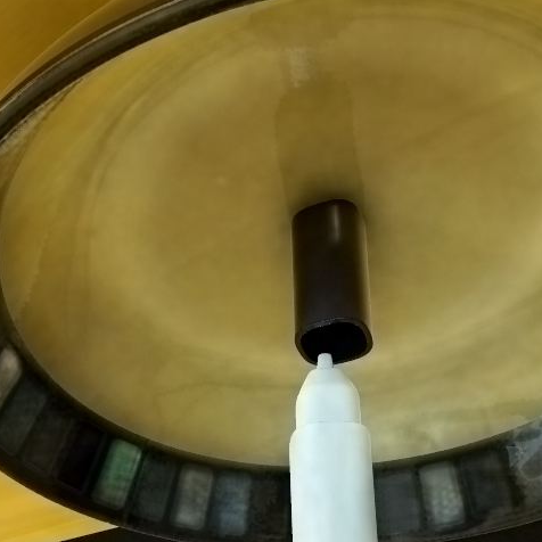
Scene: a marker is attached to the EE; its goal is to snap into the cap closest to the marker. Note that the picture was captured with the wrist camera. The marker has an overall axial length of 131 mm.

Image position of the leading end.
(324, 355)
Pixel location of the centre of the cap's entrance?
(333, 343)
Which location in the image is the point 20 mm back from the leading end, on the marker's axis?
(328, 425)
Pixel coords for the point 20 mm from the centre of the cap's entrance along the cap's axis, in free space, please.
(338, 416)
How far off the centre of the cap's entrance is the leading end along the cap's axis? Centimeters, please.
0.2 cm
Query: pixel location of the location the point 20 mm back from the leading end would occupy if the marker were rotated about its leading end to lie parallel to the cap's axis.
(328, 428)
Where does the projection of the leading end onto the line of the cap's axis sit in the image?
(334, 349)
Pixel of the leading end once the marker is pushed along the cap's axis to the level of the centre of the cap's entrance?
(324, 348)
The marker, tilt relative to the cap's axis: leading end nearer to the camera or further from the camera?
Further
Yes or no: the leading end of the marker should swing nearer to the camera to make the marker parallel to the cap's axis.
Yes
